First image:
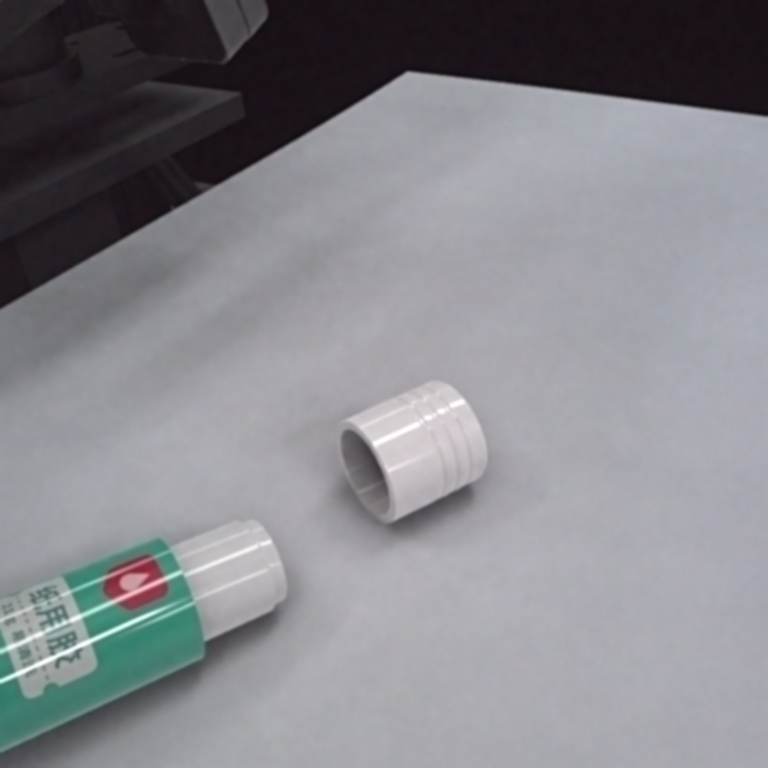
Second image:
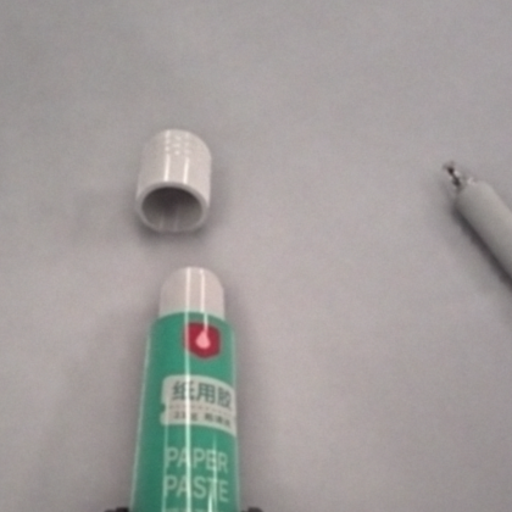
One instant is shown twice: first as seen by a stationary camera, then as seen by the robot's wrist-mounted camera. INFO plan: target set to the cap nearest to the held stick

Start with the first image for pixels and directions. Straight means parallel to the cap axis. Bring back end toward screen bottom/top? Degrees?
Toward screen bottom, 3°
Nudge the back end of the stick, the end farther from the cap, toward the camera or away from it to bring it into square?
Away from it
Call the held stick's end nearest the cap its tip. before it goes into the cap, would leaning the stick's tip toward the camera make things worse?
no
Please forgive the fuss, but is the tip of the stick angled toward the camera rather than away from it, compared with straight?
No
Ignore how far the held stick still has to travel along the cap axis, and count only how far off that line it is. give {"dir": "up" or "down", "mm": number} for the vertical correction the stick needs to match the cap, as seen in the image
{"dir": "up", "mm": 7.7}
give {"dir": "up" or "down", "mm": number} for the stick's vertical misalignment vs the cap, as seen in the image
{"dir": "down", "mm": 7.7}
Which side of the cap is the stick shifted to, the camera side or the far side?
The camera side, 4.4 mm.
